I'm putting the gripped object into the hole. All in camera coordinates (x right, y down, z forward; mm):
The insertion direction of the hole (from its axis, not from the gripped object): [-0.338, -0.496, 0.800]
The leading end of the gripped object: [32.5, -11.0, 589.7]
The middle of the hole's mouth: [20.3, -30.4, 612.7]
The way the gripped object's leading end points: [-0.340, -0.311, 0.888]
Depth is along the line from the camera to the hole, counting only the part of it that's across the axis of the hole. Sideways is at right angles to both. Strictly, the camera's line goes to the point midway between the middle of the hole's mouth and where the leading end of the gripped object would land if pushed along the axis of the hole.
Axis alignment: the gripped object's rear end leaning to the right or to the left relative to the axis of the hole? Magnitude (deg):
7 degrees right
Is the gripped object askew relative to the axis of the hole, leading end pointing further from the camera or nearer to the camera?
Further
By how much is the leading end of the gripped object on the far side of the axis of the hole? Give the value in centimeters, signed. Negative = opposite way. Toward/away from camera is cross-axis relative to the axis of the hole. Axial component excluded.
+0.44
